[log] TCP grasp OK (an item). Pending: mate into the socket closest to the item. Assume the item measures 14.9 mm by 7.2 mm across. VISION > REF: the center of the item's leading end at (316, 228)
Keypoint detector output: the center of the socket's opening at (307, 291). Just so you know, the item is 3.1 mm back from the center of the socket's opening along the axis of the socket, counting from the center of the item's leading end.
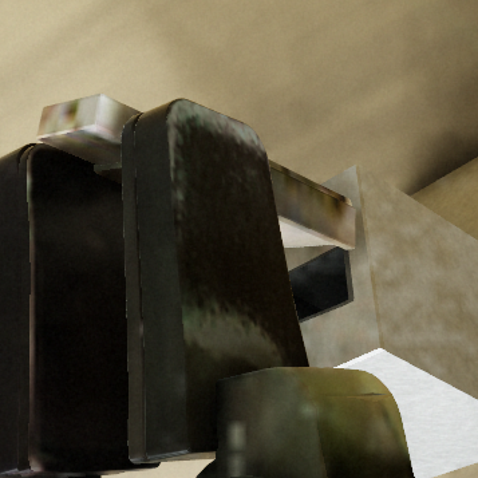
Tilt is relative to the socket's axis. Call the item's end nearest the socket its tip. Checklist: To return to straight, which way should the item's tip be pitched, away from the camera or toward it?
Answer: The tip should be pitched 11° toward the camera.
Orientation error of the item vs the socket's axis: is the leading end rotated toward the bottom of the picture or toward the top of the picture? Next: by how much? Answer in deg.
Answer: Up, 4°
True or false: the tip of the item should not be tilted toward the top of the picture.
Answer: True
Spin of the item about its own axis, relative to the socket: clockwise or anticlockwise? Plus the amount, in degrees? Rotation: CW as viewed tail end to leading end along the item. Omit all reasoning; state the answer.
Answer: Clockwise, 16°
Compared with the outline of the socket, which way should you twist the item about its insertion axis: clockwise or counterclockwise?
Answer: Twist it counterclockwise.
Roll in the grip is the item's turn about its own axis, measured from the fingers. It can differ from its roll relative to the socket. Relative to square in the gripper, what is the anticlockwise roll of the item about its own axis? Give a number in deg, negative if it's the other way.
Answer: -15
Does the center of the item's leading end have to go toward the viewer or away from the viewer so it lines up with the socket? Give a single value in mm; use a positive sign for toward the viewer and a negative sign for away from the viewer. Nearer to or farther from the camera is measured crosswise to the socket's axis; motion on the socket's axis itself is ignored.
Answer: 0.3
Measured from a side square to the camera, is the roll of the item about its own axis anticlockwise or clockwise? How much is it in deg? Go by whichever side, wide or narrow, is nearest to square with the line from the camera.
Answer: Anticlockwise, 22°
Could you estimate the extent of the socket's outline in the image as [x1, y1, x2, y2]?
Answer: [270, 248, 348, 328]
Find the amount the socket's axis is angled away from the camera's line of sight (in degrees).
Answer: 48°
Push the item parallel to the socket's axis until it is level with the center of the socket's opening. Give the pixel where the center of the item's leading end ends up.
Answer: (329, 235)
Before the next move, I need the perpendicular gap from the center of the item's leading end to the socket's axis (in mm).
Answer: 9.0 mm
